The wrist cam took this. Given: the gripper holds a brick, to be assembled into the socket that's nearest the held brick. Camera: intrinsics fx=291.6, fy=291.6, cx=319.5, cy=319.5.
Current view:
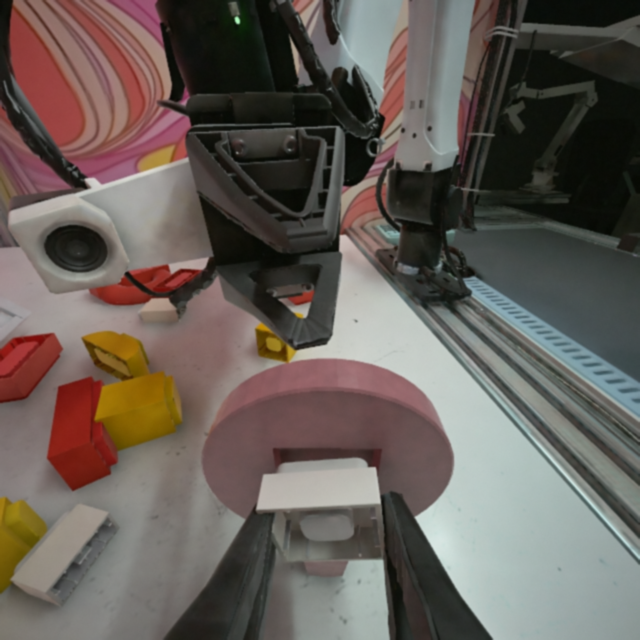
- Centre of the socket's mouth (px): [326, 480]
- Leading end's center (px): [327, 484]
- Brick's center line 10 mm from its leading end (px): [326, 519]
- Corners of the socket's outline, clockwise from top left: [272, 448], [382, 448], [372, 506], [280, 506]
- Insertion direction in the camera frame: [0.01, -0.51, 0.86]
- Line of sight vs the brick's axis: 60.8 degrees
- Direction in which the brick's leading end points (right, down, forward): [0.03, -0.52, 0.85]
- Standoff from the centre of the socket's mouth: 3 mm
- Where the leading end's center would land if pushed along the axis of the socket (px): [327, 477]
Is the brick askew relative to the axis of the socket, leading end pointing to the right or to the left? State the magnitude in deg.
Right, 1.4 degrees
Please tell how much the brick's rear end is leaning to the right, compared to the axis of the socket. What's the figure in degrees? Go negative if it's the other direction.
-1.4
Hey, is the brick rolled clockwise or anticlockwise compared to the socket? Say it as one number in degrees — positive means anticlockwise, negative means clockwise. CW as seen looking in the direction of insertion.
9.3
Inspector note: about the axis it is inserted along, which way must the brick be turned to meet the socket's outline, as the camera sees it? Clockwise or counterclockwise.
clockwise
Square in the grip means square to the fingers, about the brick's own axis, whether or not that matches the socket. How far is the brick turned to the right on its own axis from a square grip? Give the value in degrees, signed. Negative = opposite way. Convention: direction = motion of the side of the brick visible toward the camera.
-9.7
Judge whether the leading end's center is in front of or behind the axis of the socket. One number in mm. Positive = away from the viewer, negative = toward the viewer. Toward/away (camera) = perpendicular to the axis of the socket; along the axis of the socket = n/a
-2
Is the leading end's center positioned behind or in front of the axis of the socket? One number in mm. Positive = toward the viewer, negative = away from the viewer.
2
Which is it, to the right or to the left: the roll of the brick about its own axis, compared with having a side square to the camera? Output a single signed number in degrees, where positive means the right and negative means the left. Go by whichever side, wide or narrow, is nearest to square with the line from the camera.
-9.3
